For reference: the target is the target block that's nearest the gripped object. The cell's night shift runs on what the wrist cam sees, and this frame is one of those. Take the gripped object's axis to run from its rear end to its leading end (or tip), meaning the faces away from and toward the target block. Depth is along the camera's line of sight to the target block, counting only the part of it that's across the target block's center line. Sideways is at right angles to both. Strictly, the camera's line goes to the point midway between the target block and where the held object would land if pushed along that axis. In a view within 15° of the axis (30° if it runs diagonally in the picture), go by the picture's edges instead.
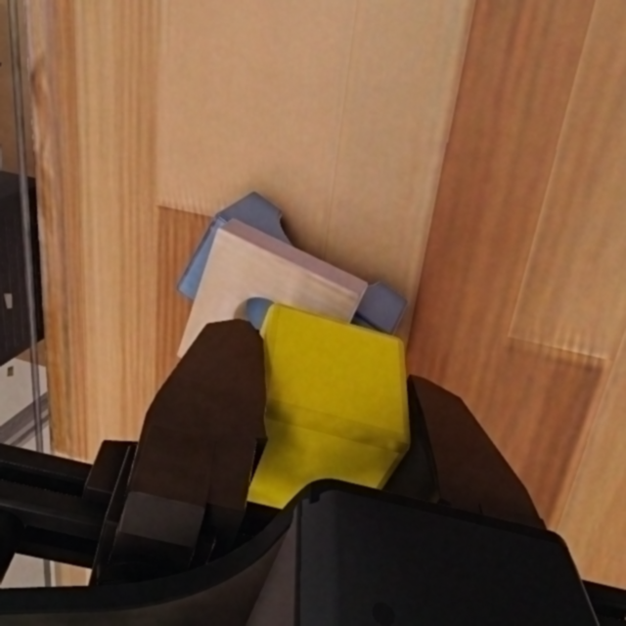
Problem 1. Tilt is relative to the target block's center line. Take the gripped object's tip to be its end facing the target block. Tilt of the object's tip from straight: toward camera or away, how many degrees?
Toward, 6°
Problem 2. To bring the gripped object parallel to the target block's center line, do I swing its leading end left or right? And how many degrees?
21 deg right
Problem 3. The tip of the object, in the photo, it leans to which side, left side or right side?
left
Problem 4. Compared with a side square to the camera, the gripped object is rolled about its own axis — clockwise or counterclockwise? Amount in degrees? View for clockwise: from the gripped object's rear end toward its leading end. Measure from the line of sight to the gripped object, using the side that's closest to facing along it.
14 deg clockwise
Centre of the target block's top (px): (261, 328)
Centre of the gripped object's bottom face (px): (294, 411)
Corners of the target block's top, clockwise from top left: (216, 225), (360, 295), (302, 422), (174, 356)
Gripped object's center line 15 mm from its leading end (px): (289, 465)
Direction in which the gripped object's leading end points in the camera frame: [0.05, -0.63, 0.77]
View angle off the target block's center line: 32 deg
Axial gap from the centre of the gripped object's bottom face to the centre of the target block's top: 3.42 cm
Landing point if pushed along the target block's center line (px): (335, 348)
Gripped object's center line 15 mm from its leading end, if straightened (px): (271, 448)
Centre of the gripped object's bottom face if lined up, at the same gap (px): (208, 386)
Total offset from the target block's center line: 2.14 cm
